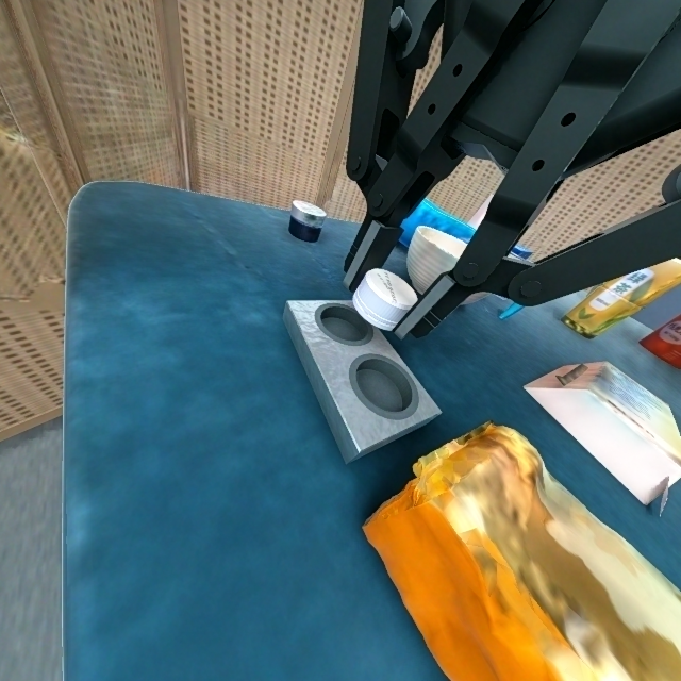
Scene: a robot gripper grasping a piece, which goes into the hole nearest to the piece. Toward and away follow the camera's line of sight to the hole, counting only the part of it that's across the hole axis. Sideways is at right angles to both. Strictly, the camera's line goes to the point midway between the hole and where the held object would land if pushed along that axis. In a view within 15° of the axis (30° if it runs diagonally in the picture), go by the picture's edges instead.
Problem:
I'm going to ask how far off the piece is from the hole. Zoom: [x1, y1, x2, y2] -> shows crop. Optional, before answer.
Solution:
[300, 260, 460, 420]
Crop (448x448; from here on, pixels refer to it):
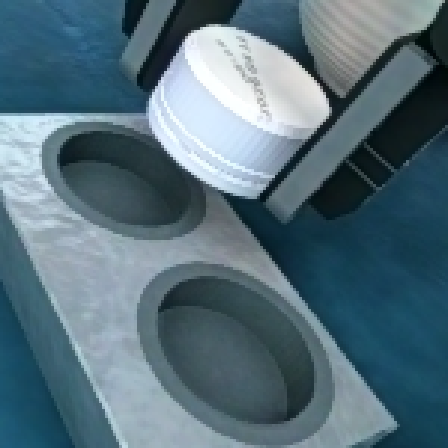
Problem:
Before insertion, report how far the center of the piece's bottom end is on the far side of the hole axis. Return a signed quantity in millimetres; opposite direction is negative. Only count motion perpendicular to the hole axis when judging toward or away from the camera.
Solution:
-4.6
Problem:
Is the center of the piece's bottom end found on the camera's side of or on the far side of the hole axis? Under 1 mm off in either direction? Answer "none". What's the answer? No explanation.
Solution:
Camera's side
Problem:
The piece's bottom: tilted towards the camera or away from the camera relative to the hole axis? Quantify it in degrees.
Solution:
1° away
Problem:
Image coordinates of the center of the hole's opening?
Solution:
(126, 175)
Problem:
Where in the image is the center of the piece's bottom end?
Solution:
(218, 139)
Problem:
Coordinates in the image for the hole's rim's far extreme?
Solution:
(146, 143)
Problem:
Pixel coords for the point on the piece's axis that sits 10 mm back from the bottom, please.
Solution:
(244, 102)
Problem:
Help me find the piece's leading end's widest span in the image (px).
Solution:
159
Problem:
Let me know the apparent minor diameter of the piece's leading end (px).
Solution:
80
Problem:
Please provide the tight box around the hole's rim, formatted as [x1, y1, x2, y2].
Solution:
[57, 130, 191, 227]
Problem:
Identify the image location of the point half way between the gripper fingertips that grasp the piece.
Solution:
(237, 111)
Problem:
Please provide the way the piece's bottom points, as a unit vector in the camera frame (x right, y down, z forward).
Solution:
[-0.41, 0.63, 0.66]
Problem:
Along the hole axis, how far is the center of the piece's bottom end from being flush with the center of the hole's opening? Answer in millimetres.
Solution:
22.4 mm
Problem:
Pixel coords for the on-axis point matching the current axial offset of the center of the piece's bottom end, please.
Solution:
(162, 99)
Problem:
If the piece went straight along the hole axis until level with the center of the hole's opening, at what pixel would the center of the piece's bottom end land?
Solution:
(174, 214)
